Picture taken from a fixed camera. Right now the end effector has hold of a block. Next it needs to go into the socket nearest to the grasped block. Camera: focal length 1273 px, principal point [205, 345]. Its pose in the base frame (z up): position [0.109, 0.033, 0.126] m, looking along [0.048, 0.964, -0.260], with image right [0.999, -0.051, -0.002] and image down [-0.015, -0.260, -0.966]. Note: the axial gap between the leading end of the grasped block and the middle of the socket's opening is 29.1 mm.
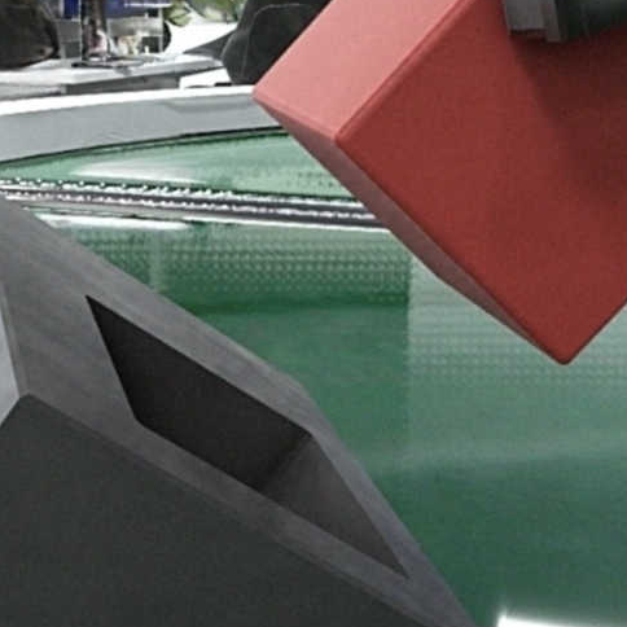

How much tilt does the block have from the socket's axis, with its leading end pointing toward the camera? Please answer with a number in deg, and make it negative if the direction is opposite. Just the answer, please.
5
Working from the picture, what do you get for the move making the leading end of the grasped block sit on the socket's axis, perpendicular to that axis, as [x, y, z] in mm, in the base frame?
[-0.1, -0.4, 0.1]
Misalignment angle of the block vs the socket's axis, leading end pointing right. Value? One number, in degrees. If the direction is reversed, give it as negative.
-6
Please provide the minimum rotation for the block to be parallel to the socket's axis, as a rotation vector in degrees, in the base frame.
[3, -7, -2]
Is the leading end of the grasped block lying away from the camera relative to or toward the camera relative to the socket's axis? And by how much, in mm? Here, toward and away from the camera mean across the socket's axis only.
away, 0.4 mm
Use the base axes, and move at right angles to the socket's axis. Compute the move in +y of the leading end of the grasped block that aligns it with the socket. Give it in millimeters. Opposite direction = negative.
-0.4
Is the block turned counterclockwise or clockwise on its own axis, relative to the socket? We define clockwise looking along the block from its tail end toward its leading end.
clockwise
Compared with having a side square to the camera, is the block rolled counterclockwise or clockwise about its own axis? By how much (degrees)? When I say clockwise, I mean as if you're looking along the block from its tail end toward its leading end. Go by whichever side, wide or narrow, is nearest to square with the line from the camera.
counterclockwise, 23 deg
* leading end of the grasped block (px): [394, 221]
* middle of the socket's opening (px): [238, 428]
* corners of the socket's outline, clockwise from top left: [83, 292], [311, 432], [413, 582], [136, 422]
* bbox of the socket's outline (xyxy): [83, 292, 413, 582]
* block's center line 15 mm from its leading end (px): [490, 119]
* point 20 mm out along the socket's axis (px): [344, 287]
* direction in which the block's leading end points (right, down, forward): [-0.67, 0.73, 0.10]
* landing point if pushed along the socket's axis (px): [239, 427]
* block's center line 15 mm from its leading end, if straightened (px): [480, 109]
